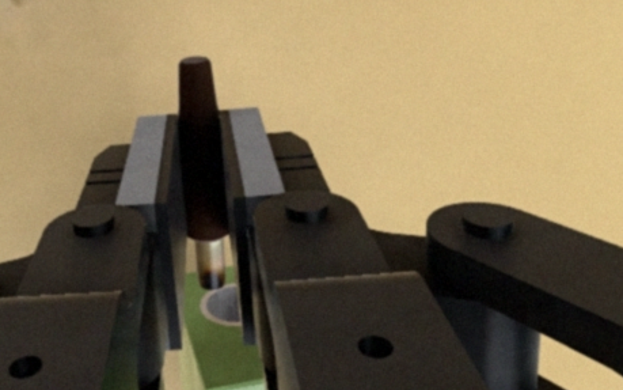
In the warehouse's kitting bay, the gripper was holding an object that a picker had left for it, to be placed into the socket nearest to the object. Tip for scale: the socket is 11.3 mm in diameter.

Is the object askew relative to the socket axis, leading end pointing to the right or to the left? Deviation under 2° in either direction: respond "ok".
ok

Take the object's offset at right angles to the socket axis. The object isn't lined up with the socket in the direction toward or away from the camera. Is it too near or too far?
Too near

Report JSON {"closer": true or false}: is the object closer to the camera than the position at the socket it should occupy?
{"closer": true}
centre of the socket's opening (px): [235, 303]
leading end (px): [212, 282]
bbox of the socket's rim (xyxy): [206, 286, 264, 321]
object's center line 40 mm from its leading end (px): [195, 78]
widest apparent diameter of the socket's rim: 59 px
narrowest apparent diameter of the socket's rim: 35 px
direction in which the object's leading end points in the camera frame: [0.09, 0.95, 0.30]
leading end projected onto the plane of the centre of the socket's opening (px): [214, 311]
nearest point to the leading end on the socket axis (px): [233, 275]
